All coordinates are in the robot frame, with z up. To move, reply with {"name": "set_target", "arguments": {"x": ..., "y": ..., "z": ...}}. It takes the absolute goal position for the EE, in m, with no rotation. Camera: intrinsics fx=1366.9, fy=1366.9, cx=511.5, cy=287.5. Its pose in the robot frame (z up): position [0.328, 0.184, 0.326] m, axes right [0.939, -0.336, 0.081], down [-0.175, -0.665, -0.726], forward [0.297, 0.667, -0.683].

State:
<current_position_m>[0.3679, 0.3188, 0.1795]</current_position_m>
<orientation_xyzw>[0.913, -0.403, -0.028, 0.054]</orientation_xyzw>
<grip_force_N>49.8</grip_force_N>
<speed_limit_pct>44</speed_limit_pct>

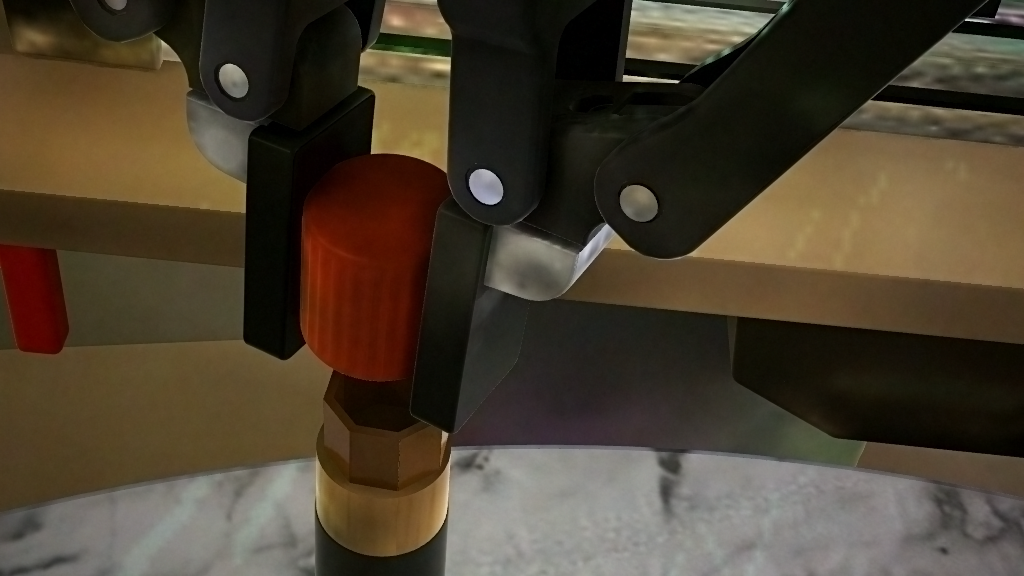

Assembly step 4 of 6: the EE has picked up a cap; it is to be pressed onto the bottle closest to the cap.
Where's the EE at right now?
[0.3679, 0.3188, 0.1795]

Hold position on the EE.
{"name": "set_target", "arguments": {"x": 0.3679, "y": 0.3188, "z": 0.1795}}

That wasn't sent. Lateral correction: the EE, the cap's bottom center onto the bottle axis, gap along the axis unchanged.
{"name": "set_target", "arguments": {"x": 0.3679, "y": 0.3136, "z": 0.1795}}
